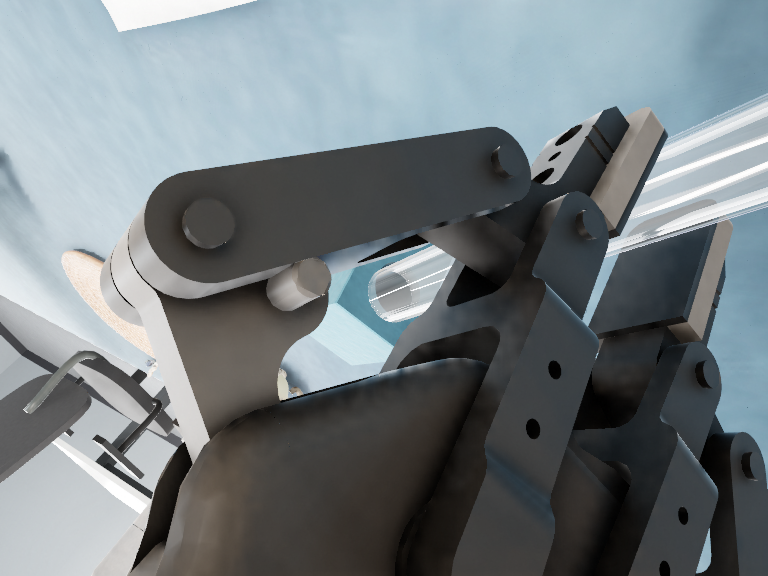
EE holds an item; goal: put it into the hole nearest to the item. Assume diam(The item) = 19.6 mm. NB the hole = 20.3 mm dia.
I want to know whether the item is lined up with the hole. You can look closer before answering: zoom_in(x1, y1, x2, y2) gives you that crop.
zoom_in(310, 240, 470, 400)
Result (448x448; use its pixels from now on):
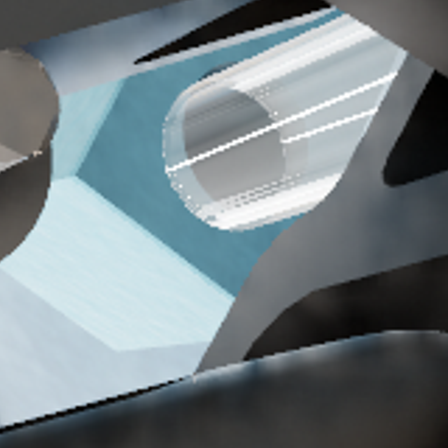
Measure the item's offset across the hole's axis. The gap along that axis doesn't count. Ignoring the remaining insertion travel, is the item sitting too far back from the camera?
No.
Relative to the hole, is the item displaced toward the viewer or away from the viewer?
Toward the viewer
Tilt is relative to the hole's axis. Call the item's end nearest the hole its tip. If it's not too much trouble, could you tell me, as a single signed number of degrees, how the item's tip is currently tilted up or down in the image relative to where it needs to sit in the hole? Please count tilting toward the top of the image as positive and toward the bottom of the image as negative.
-4°
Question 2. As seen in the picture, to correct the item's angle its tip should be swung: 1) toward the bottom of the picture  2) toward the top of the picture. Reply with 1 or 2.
2
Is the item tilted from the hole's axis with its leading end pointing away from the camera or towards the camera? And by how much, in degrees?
away, 2°
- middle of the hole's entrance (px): (247, 138)
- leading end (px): (227, 154)
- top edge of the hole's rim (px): (227, 62)
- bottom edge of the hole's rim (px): (266, 214)
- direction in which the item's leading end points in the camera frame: [-0.55, 0.22, 0.81]
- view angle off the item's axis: 36°
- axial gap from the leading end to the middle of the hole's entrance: 2.0 mm
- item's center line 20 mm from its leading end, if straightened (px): (329, 128)
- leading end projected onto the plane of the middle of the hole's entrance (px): (217, 156)
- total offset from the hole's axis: 5.6 mm
